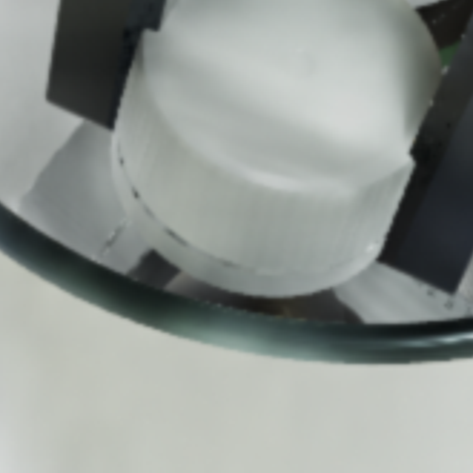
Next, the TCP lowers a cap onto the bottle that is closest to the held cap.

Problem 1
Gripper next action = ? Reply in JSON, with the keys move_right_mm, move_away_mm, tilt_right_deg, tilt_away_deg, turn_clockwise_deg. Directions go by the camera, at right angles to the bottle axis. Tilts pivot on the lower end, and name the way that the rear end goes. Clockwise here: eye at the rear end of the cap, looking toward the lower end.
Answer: {"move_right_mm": -1.8, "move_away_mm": 0.4, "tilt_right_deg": -13, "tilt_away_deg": 6, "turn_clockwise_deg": 0}
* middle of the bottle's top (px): (246,329)
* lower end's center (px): (259,169)
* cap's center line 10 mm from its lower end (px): (286,90)
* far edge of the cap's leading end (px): (253,49)
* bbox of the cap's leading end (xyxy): [110, 48, 402, 299]
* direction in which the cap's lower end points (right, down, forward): [-0.24, 0.57, 0.79]
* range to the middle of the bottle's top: 16.2 cm
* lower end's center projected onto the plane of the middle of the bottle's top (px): (268,332)
